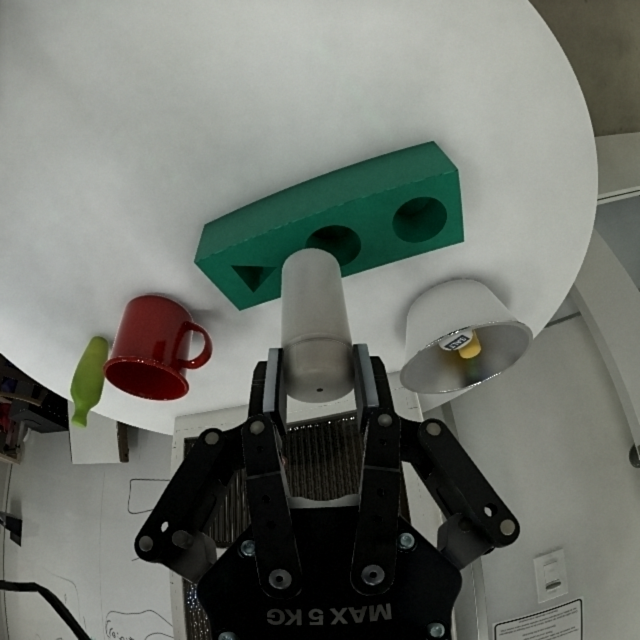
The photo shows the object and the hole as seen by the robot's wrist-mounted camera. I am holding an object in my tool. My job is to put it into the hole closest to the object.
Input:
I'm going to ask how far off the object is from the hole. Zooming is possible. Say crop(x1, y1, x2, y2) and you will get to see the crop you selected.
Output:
crop(130, 140, 430, 440)
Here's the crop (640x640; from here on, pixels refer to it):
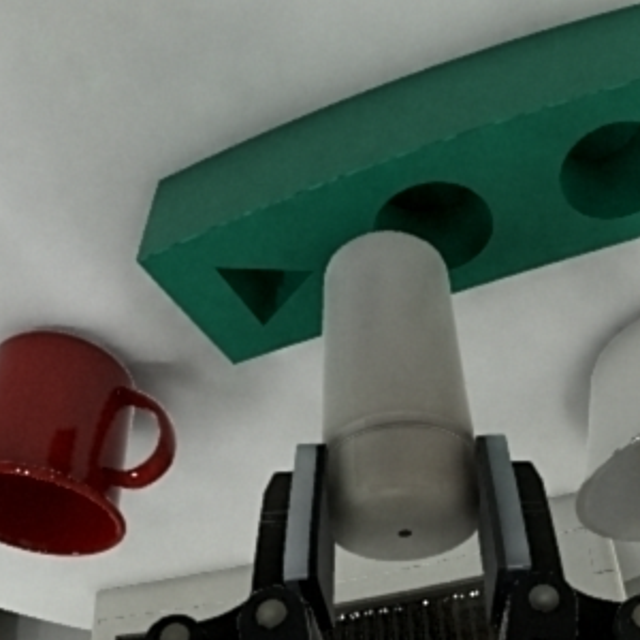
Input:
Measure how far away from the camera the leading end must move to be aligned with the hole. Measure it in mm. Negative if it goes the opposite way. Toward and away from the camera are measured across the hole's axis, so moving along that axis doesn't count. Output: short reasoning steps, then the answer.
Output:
Leading end at (385, 276), hole at (433, 230)
Gap along the axis ≈ 20.4 mm
Pushed straight in, it lands at (382, 231)
Its miss has a component of 4.1 px nearer to the camera
Scale that way ≈ 2.31 px/mm
Offset = 4.1 / 2.31 = 1.8 mm
Final answer: 1.8
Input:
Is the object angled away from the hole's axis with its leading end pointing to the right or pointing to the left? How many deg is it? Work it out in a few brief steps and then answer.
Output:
Leading end at (385, 276)
50 mm back along its center line: (394, 405)
If it were straight, that would be at (396, 413)
The difference has a component of 0.6 px to the left
At about 3.93 px/mm, that's 0.6 / 3.93 = 0.2 mm
Its rear end leans asin(0.2 / 50) = 0° that way
Final answer: 0°
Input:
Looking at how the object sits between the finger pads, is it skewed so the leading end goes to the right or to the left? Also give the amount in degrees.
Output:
Left, 1°
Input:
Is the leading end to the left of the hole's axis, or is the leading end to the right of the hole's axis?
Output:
Left
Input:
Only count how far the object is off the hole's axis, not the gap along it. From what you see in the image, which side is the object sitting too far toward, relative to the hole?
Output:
The left
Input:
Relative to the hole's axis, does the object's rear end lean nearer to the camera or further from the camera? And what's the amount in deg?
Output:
Nearer, 4°
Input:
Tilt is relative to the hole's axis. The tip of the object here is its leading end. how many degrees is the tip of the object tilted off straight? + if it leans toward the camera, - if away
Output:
-4°
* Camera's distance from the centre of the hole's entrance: 22.6 cm
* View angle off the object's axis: 41°
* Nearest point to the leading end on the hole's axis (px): (440, 273)
